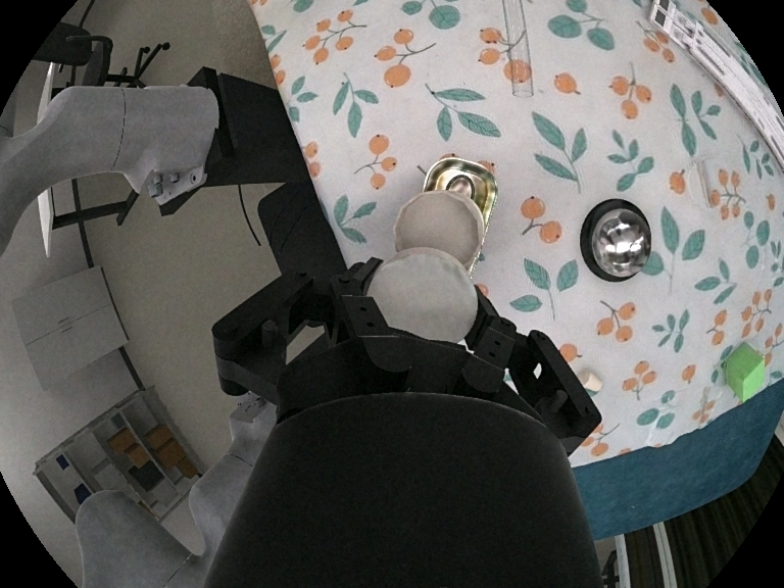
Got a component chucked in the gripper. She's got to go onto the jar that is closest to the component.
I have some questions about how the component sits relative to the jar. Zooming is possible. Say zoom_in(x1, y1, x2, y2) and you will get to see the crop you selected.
zoom_in(280, 130, 620, 470)
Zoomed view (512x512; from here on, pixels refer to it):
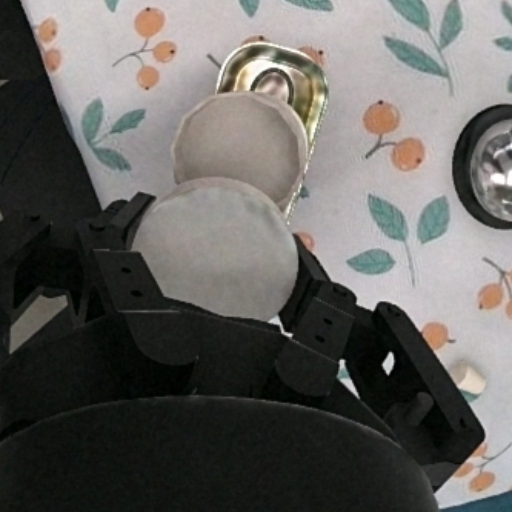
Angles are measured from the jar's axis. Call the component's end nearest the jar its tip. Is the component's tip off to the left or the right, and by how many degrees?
The left, 14.1°
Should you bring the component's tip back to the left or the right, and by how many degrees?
The right, 14.1°
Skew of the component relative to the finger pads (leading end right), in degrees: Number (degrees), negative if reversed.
-0.2
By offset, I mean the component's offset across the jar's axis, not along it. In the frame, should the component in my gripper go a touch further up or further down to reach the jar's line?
up
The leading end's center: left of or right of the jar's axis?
left
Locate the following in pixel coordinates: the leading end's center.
(213, 255)
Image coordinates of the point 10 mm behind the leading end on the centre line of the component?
(214, 267)
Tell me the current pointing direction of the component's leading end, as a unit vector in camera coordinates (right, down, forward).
[0.07, -0.38, 0.92]
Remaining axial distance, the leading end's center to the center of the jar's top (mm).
Hard to tell when looking along the axis: probably 8 to 25 mm. A side view would settle it.
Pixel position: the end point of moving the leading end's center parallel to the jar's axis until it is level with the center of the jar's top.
(222, 242)
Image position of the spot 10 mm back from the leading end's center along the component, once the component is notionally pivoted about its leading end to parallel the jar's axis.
(206, 265)
